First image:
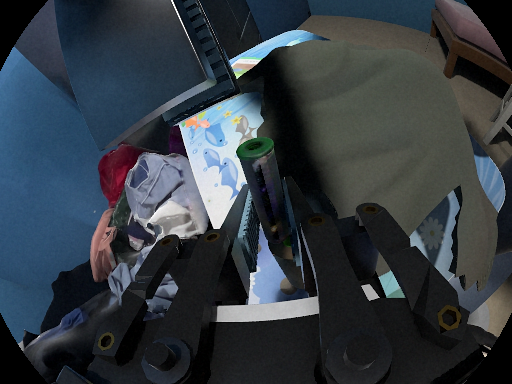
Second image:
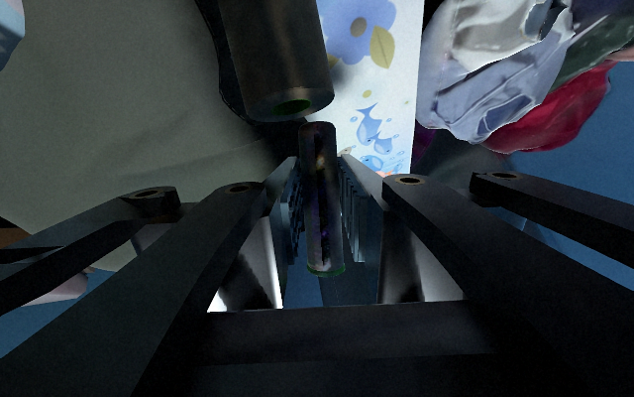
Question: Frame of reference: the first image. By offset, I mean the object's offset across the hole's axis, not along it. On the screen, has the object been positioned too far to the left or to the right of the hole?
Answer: It has been positioned too far to the left.
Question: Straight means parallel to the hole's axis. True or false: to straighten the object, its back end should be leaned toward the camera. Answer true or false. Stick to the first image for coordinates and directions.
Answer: false
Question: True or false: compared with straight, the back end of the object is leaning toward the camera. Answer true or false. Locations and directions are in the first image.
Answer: true
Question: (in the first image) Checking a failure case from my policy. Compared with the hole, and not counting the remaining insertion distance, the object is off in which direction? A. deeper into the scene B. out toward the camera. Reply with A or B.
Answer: B
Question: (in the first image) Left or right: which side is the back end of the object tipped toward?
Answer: Right
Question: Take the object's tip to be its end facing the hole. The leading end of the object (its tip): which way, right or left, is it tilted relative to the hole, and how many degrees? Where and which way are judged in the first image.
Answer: Left, 9°
